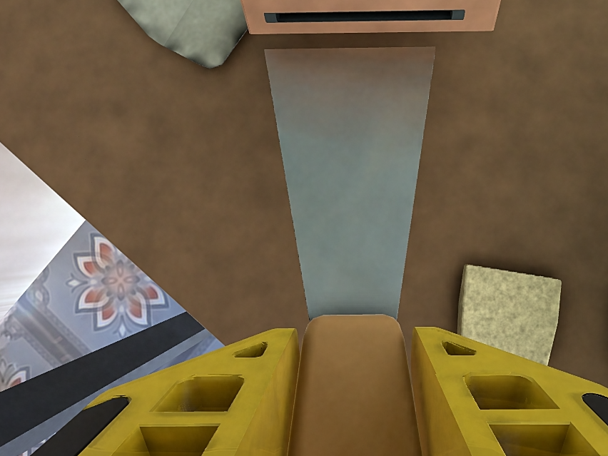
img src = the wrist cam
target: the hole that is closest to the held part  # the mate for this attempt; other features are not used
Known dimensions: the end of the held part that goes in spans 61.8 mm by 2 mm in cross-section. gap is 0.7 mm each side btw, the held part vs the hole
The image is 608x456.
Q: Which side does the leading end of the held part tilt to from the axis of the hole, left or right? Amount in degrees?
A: left, 4°
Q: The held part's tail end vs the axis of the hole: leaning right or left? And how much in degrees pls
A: right, 4°
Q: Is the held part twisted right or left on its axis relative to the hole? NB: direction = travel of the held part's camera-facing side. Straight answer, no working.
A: right
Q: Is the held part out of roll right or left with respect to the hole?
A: right
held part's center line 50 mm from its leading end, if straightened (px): [340, 153]
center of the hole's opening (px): [362, 16]
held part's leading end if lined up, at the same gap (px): [362, 31]
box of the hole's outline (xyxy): [275, 10, 453, 22]
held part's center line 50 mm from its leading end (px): [351, 155]
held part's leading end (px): [349, 49]
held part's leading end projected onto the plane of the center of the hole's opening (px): [351, 34]
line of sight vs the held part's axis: 36°
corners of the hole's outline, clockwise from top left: [275, 13], [453, 10], [451, 19], [277, 22]
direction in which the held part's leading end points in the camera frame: [-0.01, -0.82, 0.57]
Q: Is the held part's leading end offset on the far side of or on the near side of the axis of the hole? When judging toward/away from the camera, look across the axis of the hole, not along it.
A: far side
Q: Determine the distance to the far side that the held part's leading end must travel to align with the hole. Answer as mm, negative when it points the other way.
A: -7.8
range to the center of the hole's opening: 16.7 cm
